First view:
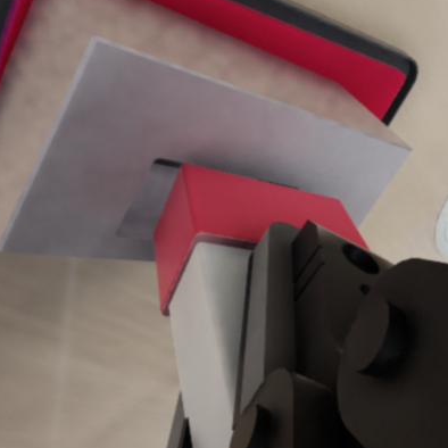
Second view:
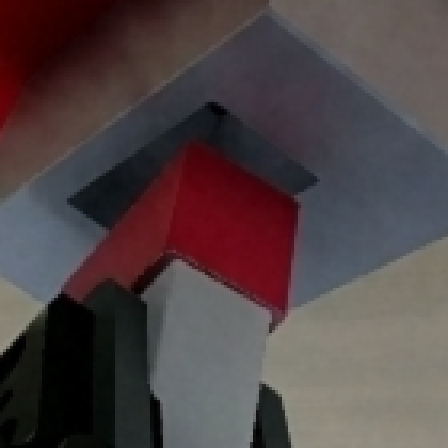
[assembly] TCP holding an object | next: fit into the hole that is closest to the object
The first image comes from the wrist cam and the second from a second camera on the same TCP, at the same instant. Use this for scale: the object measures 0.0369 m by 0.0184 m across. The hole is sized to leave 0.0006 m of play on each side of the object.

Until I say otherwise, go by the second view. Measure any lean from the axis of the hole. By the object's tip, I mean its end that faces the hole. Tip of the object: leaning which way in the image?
Left
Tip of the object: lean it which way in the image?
Right
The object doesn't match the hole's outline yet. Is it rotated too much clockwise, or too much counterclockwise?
It's rotated too much counterclockwise.
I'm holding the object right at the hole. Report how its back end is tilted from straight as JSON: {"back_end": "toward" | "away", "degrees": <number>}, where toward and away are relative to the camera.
{"back_end": "toward", "degrees": 13}
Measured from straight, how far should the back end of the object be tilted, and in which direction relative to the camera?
13°, away from the camera
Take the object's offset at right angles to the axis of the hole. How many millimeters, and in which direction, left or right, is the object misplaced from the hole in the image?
1 mm, right
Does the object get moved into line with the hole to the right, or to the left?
left
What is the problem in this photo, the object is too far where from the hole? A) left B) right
B
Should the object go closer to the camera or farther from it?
Closer
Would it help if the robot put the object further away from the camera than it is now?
No
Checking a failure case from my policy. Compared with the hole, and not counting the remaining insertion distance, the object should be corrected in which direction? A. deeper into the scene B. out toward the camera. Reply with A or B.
B
